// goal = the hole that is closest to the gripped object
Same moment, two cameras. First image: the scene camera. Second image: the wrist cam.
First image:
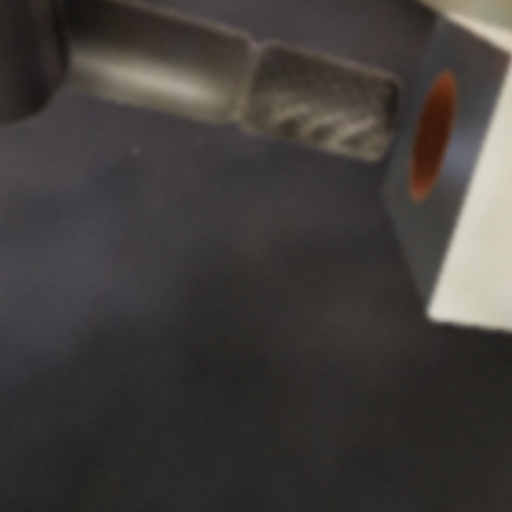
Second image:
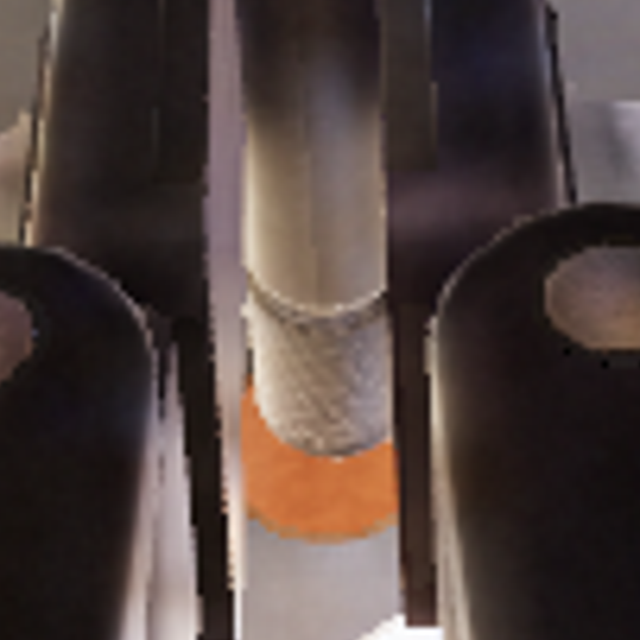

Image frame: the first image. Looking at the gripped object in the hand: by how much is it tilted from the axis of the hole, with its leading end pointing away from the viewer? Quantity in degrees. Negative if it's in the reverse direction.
-0.5
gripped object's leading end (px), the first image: (390, 119)
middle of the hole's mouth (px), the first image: (431, 134)
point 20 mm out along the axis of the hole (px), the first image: (232, 85)
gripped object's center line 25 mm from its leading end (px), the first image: (123, 49)
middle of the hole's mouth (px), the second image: (331, 440)
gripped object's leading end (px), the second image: (334, 401)
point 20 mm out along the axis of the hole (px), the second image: (313, 242)
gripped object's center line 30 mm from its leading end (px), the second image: (315, 74)
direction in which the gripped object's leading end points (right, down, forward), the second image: [-0.01, 0.74, 0.67]
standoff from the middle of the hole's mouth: 4.6 mm
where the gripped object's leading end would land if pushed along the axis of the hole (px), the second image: (338, 443)
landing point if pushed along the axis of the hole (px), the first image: (432, 130)
